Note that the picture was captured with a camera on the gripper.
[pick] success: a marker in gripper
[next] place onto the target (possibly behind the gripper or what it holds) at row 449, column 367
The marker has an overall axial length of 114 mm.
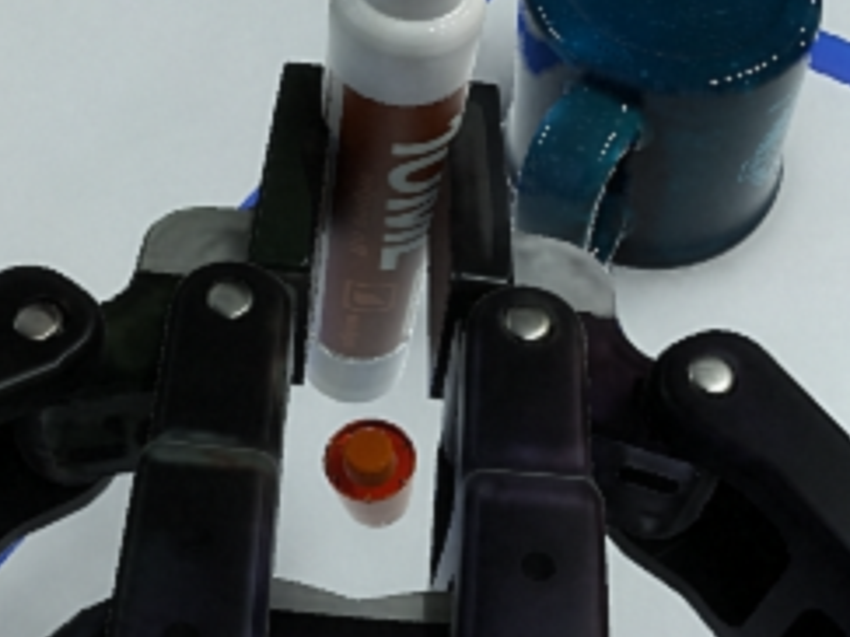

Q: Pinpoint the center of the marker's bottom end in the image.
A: [352, 357]

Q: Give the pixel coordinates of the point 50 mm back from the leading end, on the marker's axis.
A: [378, 197]

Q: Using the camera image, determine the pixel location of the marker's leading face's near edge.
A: [361, 404]

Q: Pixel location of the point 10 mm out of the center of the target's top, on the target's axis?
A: [363, 429]

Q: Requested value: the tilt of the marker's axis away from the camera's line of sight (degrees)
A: 26°

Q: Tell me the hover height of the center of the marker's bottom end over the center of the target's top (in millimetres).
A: 36 mm

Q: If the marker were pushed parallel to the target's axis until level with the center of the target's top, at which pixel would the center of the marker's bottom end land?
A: [368, 439]

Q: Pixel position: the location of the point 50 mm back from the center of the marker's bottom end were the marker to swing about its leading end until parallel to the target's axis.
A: [322, 189]

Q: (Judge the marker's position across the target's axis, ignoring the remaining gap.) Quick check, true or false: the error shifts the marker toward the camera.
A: False

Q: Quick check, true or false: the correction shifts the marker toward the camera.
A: True

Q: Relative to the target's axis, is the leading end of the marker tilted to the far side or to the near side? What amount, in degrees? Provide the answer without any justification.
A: Far side, 3°

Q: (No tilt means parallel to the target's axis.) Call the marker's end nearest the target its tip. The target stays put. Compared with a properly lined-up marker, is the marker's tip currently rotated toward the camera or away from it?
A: The tip is rotated 3° away from the camera.

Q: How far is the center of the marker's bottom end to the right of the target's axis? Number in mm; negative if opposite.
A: 1
